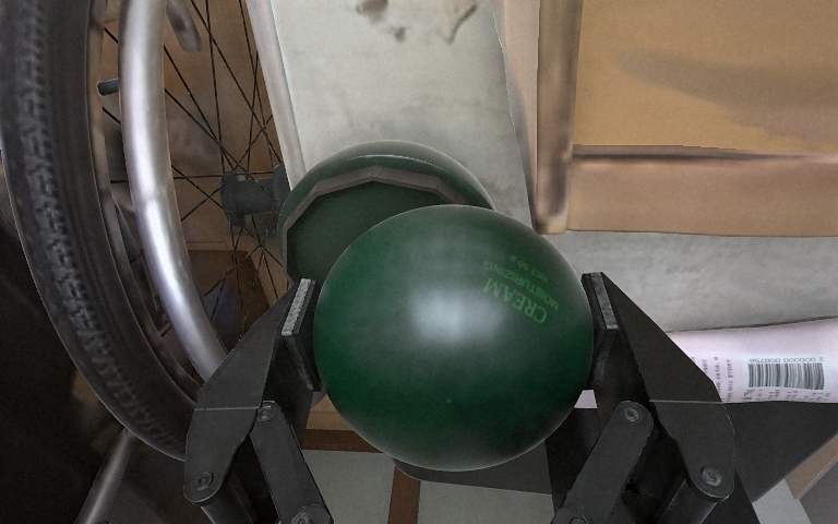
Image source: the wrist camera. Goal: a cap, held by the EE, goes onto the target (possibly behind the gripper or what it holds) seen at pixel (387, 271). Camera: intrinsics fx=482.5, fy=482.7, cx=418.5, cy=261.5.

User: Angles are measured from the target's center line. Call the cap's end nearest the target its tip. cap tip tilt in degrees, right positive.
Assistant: 2

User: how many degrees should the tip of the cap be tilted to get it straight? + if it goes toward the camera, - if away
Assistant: +21°

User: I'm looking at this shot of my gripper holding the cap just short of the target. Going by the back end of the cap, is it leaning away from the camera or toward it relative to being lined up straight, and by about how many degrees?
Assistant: Toward the camera, 21°

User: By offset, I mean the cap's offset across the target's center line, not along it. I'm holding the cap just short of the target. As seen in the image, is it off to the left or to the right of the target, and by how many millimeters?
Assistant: To the right, 20.9 mm

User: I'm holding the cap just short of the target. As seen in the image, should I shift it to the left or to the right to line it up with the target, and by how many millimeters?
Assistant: To the left, 20.9 mm
